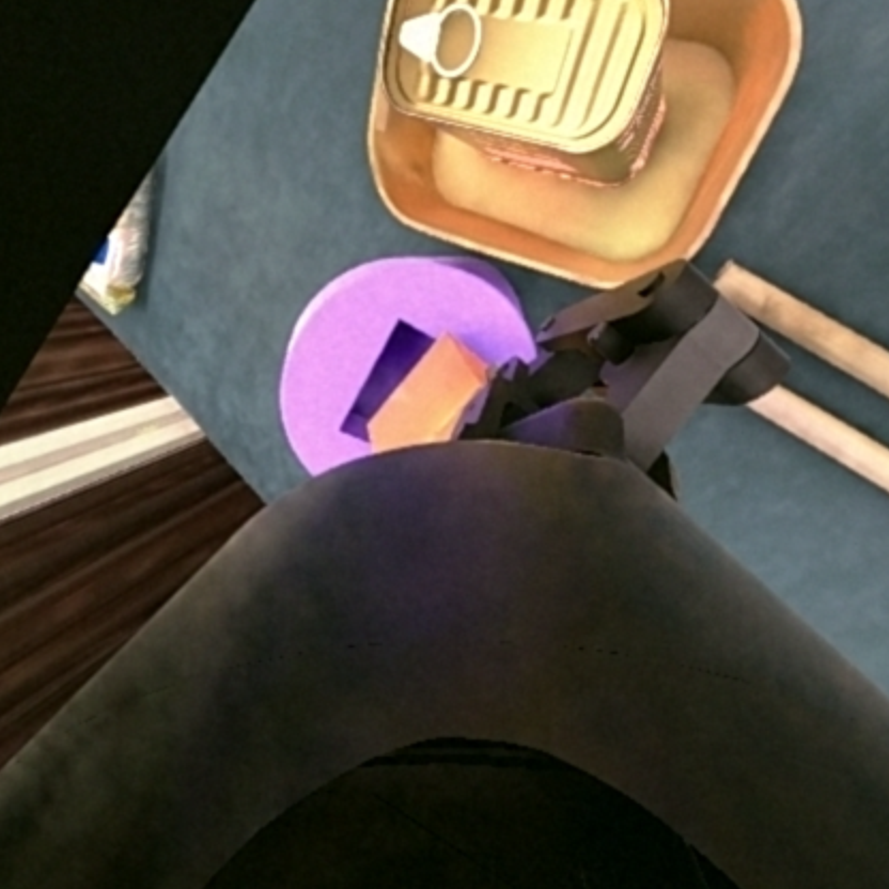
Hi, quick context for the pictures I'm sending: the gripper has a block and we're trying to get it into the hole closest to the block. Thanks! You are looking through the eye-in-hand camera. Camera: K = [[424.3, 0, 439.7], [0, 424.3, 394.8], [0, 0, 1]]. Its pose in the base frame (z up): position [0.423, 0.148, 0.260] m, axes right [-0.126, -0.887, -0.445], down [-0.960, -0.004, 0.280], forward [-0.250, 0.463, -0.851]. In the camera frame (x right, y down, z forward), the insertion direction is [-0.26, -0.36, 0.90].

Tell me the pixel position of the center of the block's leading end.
x=447, y=408
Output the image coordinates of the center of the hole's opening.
x=419, y=400
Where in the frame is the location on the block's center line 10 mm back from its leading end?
x=453, y=418
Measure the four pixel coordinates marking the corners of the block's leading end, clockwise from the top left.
x=445, y=330, x=522, y=392, x=448, y=473, x=366, y=424
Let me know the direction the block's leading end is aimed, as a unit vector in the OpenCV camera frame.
[-0.25, -0.43, 0.87]
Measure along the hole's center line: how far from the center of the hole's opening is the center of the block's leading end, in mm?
7.1 mm
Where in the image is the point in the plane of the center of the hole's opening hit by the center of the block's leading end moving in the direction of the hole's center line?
x=443, y=402
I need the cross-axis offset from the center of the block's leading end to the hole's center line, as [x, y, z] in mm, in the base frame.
[3.0, 7.9, 7.4]
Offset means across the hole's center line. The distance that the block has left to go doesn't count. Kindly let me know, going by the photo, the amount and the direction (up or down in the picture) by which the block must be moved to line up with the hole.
Up, 2.1 mm
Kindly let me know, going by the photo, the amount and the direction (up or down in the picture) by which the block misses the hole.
Down, 2.1 mm
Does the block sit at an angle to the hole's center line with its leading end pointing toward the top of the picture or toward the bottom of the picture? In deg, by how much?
5° up
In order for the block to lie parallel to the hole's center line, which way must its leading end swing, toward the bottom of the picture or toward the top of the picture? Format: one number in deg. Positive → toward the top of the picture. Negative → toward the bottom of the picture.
-5
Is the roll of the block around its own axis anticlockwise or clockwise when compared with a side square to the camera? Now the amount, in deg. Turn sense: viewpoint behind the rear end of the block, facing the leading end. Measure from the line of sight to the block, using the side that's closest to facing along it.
22° anticlockwise
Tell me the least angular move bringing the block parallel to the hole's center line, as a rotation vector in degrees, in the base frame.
[1, 3, 3]
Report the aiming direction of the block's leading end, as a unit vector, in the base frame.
[0.23, 0.62, -0.75]
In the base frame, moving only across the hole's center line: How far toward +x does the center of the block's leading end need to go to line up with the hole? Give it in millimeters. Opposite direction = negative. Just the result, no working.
3.0
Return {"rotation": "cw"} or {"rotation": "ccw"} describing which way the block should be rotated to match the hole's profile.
{"rotation": "ccw"}
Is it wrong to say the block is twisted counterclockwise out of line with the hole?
Yes
